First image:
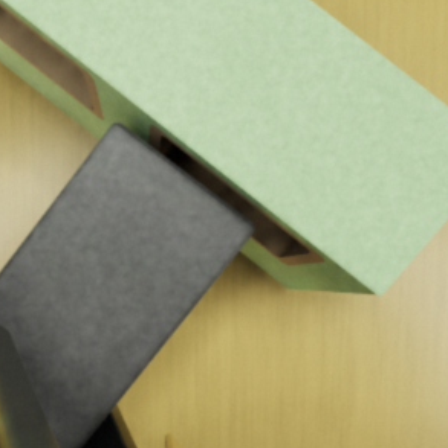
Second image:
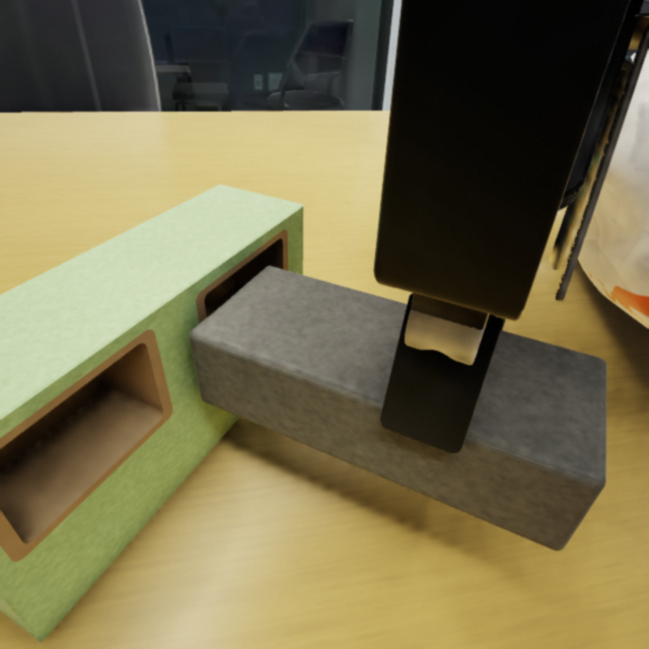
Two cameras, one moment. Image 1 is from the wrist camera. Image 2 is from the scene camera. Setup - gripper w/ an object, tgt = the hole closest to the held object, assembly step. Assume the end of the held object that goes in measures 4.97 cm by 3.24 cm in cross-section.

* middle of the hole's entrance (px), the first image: [226, 202]
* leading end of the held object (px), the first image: [182, 182]
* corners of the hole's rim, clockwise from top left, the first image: [161, 133], [312, 252], [278, 257], [157, 162]
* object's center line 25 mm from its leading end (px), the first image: [132, 248]
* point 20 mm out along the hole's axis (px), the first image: [183, 255]
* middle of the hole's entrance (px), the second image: [249, 299]
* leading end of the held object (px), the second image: [234, 329]
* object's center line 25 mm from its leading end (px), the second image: [293, 349]
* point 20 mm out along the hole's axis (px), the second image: [294, 314]
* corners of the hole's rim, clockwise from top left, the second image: [203, 295], [282, 236], [284, 302], [214, 369]
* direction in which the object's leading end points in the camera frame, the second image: [-0.90, -0.28, 0.34]
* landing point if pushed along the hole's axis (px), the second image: [229, 327]
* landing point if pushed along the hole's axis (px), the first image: [187, 175]

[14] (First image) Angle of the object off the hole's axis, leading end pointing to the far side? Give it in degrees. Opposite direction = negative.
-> 1

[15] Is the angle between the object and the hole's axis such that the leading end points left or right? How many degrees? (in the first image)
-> 1° left

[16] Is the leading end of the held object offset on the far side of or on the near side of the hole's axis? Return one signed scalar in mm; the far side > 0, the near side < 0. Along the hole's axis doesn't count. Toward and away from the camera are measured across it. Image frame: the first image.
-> 4.4

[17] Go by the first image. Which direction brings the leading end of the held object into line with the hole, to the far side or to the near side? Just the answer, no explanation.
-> near side

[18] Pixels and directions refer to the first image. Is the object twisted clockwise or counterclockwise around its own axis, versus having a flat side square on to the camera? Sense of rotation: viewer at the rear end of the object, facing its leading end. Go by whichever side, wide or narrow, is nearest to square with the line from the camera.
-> counterclockwise

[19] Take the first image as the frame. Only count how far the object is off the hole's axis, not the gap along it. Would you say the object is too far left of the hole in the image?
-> Yes

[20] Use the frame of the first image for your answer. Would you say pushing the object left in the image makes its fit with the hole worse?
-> Yes

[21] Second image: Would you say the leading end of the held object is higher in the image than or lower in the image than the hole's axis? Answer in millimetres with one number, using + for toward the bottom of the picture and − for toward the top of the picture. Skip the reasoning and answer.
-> 12.5

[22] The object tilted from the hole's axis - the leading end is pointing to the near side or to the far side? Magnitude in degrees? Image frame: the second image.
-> 0°
